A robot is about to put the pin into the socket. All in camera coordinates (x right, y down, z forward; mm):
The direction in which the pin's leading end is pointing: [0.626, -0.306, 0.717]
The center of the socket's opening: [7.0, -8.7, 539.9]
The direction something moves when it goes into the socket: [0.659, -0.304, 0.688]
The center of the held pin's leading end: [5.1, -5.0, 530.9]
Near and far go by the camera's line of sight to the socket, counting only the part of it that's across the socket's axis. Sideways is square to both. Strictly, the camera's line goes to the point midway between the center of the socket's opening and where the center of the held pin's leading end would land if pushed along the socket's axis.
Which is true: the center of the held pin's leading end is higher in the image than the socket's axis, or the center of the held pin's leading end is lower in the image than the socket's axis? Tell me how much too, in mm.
lower, 2 mm

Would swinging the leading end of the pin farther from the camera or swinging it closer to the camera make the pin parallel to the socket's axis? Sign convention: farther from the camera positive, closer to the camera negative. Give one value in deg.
-2

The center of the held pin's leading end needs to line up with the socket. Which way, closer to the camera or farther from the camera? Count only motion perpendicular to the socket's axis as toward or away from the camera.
farther

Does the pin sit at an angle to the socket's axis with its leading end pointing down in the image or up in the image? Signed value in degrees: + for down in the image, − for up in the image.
-1
